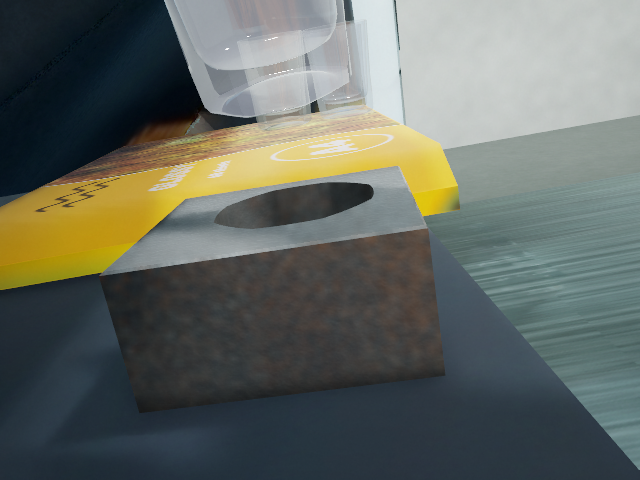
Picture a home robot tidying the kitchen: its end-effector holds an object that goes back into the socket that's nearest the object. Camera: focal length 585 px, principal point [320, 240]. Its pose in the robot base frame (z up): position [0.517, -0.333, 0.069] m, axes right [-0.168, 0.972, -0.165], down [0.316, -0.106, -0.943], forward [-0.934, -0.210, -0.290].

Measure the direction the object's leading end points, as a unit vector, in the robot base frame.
[-0.24, 0.02, -0.97]
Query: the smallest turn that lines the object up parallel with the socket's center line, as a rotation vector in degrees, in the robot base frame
[-1, -14, 0]
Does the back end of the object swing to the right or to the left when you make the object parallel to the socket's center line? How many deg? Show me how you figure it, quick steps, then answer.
Leading end at [281, 92]
20 mm back along its center line: [262, 18]
If it were straight, that would be at [267, 16]
The difference has a component of 5.7 px to the left
At about 3.76 px/mm, that's 5.7 / 3.76 = 1.5 mm
Its back end leans asin(1.5 / 20) = 4° that way, so its leading end points to the right
Answer: right, 4°
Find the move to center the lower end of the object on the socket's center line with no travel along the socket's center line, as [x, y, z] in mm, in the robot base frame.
[7.8, -0.1, 0.0]
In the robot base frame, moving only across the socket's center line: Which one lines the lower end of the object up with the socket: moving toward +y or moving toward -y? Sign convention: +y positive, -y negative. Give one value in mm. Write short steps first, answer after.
Move to the right ≈ -2.0 mm, along [-0.25, 0.97, 0.00]
Move away from the viewer ≈ -7.5 mm, along [-0.97, -0.25, 0.00]
y: -2.0 × 0.97 + -7.5 × -0.25 = -0.1 mm
Answer: -0.1
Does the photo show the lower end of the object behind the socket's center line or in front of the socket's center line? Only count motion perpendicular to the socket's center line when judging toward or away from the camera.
behind
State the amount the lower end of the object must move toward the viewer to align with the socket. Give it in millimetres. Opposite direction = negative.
7.5
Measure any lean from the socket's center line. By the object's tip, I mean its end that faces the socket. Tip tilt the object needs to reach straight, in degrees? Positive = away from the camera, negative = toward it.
-13°
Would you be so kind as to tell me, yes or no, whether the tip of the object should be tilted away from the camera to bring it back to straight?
No
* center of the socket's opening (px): [294, 202]
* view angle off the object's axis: 75°
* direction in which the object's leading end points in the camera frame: [0.22, 0.84, 0.50]
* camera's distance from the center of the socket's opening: 16.6 cm
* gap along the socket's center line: 30.1 mm
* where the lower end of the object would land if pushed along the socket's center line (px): [300, 195]
